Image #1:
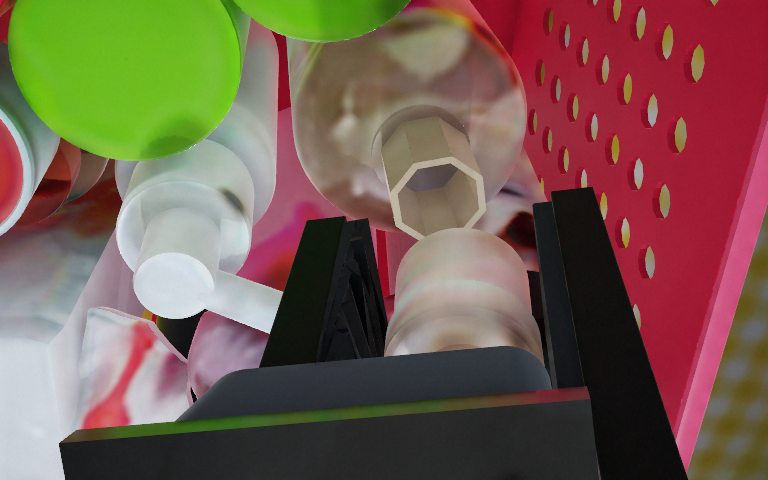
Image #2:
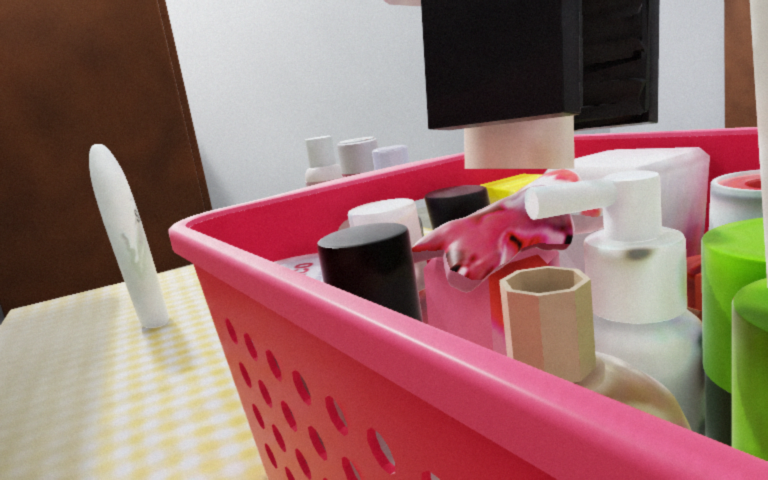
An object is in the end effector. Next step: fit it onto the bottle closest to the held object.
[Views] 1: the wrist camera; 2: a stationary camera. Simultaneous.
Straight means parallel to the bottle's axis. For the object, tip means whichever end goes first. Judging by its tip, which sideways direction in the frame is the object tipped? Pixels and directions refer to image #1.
Right
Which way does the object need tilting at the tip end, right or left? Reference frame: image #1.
Left
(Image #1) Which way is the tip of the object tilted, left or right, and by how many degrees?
Right, 10 degrees
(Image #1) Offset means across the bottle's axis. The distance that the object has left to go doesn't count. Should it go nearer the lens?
Yes
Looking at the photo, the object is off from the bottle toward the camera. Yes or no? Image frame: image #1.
No
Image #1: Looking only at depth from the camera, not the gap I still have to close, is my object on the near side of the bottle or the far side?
It's on the far side.
